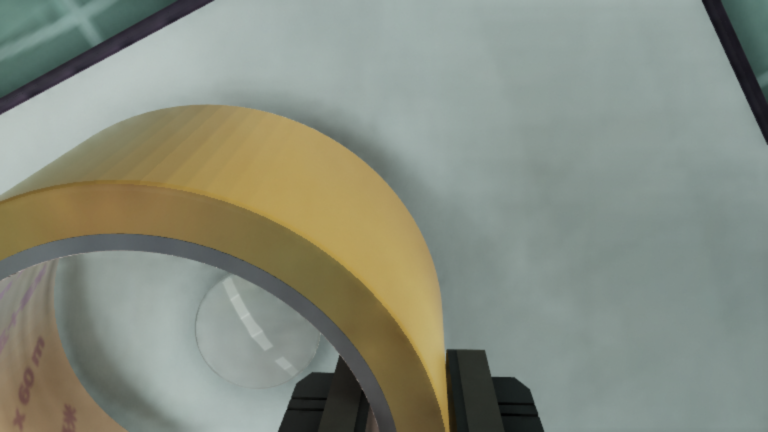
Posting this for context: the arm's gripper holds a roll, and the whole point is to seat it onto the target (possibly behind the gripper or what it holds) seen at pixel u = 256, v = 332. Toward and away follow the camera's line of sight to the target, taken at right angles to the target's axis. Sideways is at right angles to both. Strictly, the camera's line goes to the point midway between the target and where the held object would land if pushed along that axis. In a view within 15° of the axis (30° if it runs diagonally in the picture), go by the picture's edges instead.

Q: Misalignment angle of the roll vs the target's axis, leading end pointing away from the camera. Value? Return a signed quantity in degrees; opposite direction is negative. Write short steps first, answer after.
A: Leading end at [224, 318]
30 mm back along its center line: [189, 388]
If it were straight, that would be at [204, 359]
The difference has a component of 33.8 px farther from the camera
At about 5.27 px/mm, that's 33.8 / 5.27 = 6.4 mm
Its tail end leans asin(6.4 / 30) = 12° that way, so its leading end points closer to the camera
So: -12
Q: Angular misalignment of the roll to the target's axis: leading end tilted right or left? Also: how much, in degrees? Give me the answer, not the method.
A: right, 2 deg
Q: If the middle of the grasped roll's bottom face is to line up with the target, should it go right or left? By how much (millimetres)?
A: right, 7.9 mm
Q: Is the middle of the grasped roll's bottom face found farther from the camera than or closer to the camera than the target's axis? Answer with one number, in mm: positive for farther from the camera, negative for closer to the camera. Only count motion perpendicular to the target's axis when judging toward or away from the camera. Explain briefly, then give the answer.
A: Leading end at [224, 318], target at [256, 332]
Gap along the axis ≈ 10.7 mm
Pushed straight on, it lands at [229, 307]
Its miss has a component of 14.6 px closer to the camera
Scale that way ≈ 4.24 px/mm
Offset = 14.6 / 4.24 = 3.4 mm
So: -3.4
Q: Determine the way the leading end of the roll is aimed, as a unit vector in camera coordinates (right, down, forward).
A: [0.04, -0.32, 0.95]
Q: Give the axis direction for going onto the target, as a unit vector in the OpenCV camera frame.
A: [-0.07, -0.13, 0.99]
